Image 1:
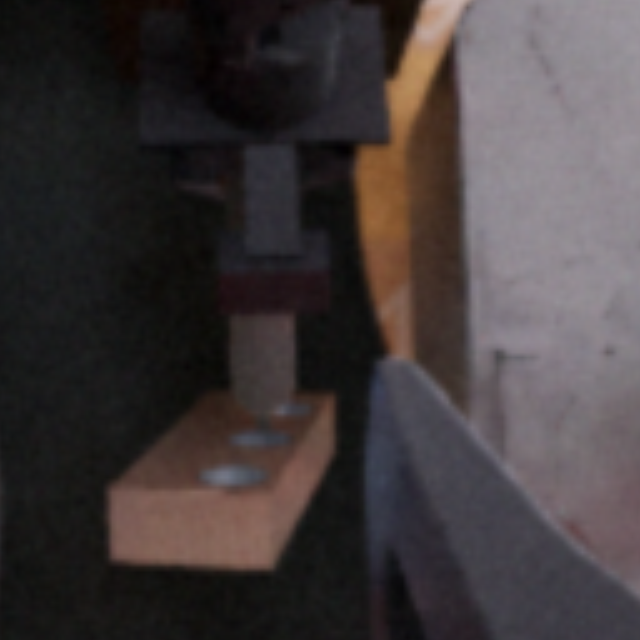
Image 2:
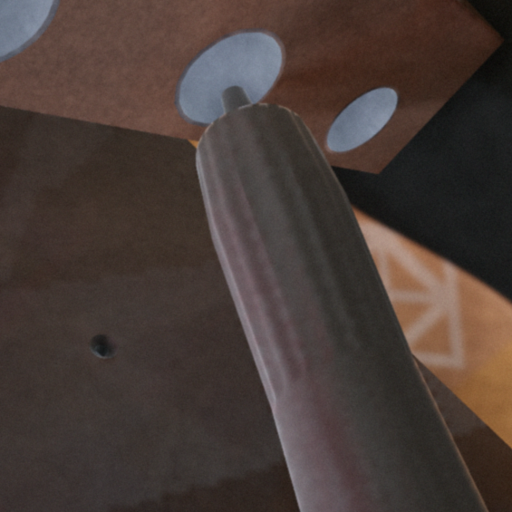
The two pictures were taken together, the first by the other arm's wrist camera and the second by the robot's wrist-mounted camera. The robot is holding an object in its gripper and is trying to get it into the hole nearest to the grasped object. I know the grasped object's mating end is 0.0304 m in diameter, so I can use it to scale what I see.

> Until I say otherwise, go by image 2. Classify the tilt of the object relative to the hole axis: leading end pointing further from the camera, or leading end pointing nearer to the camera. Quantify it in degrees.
16 degrees further
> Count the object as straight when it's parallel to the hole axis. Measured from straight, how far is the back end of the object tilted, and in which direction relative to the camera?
16°, toward the camera
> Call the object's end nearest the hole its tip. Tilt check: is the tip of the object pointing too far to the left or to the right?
right
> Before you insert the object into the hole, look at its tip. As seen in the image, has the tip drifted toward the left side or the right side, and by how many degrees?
The right side, 11 degrees
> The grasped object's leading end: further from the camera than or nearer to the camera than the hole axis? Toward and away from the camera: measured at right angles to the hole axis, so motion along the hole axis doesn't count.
nearer
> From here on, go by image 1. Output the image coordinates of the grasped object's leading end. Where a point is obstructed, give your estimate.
(263, 430)
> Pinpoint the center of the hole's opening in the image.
(261, 439)
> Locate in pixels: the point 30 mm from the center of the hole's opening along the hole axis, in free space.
(260, 383)
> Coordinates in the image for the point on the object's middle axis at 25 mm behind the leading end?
(263, 390)
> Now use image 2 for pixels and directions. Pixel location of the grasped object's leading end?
(233, 96)
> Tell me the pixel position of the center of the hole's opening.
(232, 79)
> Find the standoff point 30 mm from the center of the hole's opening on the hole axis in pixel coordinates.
(292, 158)
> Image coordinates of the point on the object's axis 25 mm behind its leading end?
(258, 159)
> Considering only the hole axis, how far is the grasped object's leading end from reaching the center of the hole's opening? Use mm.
5 mm
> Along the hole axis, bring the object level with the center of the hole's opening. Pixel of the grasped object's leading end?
(223, 83)
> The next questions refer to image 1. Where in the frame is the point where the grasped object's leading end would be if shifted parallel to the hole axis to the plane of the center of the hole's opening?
(263, 440)
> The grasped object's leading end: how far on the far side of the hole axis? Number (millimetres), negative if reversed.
-2
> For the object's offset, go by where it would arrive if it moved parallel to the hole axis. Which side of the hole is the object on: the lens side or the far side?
the lens side
